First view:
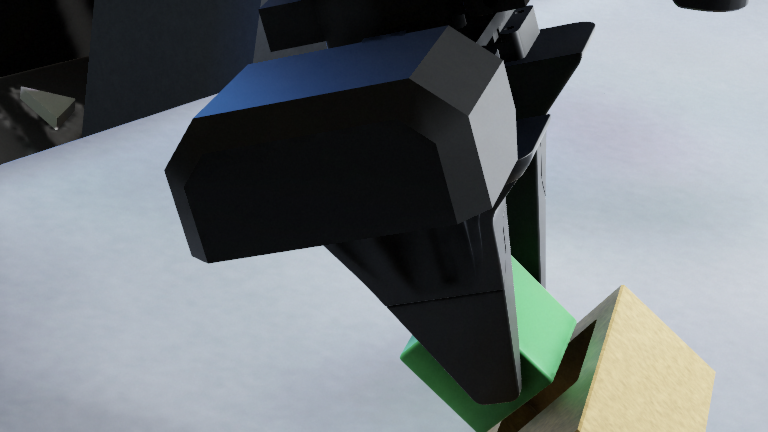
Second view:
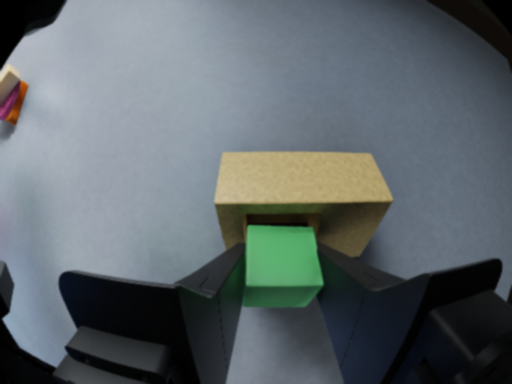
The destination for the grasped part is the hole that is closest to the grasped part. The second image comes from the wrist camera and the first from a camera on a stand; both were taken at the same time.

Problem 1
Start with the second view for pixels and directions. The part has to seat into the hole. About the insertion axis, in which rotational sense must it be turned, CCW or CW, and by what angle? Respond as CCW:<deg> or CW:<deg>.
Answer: CCW:6
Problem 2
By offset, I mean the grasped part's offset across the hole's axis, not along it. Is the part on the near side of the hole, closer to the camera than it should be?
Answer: No
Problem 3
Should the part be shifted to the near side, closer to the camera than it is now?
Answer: Yes
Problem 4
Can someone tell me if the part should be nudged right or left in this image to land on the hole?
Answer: It should be nudged right.
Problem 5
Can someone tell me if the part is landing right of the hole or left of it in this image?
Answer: It's landing left of it.
